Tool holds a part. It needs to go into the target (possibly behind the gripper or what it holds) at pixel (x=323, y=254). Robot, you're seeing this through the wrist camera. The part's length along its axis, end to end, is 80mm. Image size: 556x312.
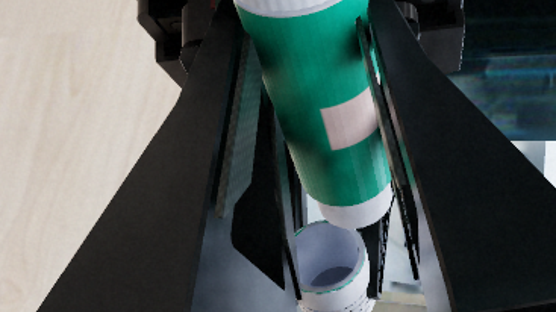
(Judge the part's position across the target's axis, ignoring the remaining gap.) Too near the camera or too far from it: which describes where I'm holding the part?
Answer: Too far from it.

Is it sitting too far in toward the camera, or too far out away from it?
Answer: Too far out away from it

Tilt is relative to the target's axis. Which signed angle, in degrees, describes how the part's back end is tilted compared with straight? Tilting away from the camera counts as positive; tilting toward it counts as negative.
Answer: +2.1°

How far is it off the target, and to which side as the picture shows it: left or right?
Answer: 13 mm to the right

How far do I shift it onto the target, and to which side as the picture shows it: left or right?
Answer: 13 mm to the left

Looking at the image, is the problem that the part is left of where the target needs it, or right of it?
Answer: It's right of it.
